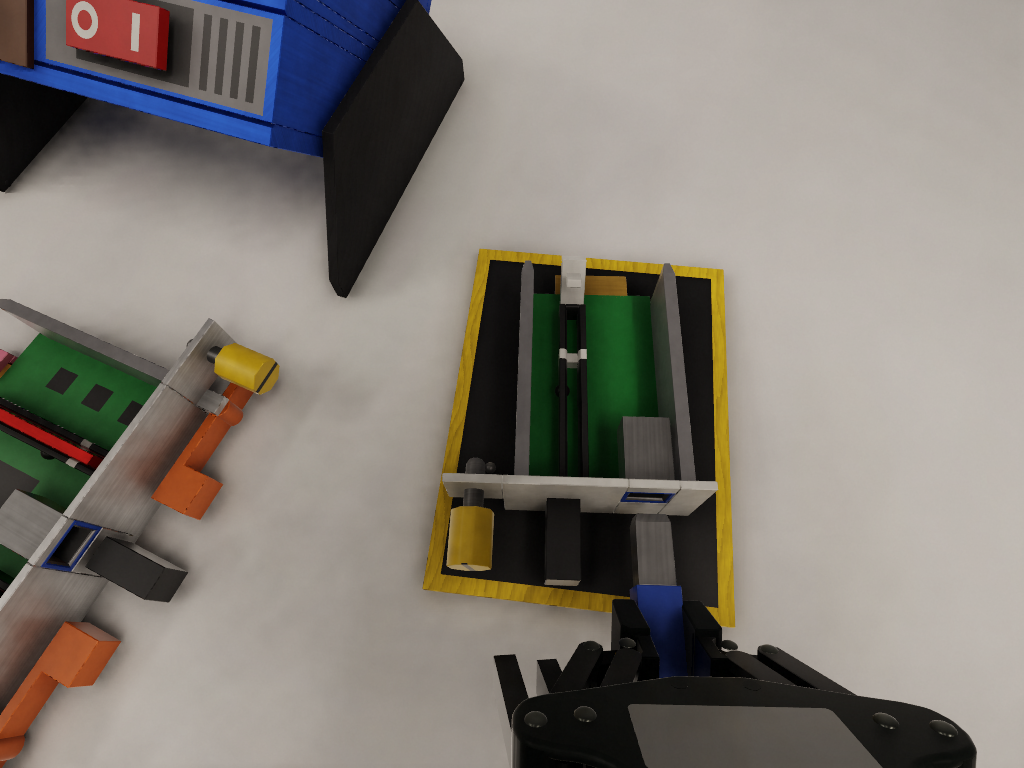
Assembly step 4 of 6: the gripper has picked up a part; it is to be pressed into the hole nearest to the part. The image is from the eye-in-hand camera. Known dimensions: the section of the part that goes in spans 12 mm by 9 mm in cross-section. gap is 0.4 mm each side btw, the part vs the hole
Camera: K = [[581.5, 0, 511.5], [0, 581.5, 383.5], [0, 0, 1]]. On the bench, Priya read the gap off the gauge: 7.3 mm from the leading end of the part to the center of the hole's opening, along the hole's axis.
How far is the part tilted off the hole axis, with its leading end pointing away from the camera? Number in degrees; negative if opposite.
0
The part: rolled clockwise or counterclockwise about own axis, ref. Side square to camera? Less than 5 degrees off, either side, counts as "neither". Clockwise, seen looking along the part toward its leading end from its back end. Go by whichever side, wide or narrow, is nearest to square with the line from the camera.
Clockwise
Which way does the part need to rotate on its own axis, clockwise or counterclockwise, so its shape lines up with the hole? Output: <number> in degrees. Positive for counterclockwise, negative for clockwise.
1
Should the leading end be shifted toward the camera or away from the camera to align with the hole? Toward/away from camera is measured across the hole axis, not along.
Away
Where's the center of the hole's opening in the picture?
(647, 497)
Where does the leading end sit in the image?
(649, 515)
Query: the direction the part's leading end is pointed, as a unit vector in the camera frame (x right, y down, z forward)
[0.03, -0.90, 0.44]
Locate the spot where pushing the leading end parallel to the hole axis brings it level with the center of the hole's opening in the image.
(647, 494)
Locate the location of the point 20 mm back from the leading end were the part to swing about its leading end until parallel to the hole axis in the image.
(653, 577)
